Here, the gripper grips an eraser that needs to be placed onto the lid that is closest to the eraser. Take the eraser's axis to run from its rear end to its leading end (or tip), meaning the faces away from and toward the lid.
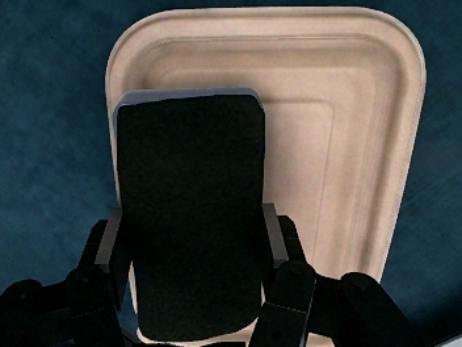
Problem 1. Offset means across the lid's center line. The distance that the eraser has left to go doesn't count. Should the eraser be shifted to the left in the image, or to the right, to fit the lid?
It should be shifted to the right.
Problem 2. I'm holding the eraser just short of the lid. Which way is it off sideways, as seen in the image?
Left.
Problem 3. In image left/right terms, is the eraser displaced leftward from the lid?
Yes
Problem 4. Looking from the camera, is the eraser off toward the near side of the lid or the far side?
Near side
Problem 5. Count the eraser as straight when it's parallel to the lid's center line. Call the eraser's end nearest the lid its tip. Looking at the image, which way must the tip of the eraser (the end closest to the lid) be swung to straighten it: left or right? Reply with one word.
right
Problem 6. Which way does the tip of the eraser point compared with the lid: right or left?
Left
